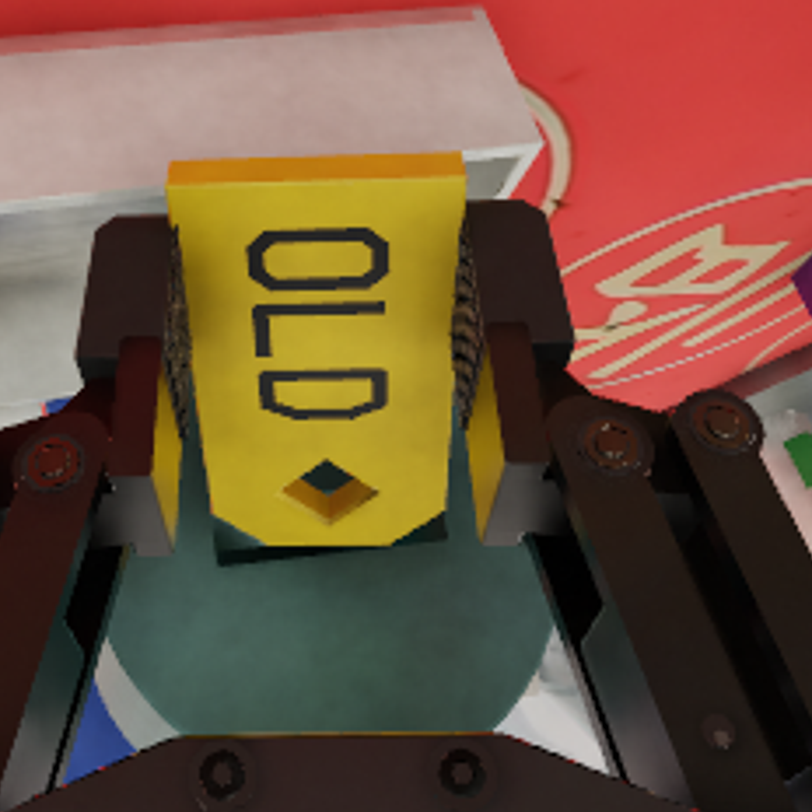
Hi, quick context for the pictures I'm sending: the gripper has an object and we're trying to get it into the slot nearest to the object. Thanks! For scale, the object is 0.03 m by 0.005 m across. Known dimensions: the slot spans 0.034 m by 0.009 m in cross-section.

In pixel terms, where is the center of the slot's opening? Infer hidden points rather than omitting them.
[330, 521]

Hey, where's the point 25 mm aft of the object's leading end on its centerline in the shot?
[324, 402]

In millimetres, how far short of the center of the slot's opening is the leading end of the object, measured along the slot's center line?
9 mm

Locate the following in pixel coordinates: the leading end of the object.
[329, 531]

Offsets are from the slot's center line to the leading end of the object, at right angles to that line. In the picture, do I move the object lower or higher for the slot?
Move it higher in the picture.

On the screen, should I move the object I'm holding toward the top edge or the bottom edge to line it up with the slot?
top

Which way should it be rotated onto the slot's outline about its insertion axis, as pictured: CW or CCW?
CCW

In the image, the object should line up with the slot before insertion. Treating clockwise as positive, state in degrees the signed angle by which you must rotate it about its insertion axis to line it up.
-11.5°

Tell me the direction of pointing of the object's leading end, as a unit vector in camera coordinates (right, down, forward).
[0.05, 0.78, 0.62]

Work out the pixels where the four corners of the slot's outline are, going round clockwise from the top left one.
[209, 503], [435, 479], [449, 540], [217, 567]

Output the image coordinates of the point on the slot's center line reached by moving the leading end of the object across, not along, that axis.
[342, 503]

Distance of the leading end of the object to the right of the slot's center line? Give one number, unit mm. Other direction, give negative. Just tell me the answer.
-2

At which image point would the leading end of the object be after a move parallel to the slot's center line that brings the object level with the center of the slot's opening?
[317, 548]

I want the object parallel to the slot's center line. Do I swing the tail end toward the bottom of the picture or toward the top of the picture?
Down

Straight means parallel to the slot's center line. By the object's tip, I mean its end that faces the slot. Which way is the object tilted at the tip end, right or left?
Right

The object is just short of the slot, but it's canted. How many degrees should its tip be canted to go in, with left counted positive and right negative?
+11.6°
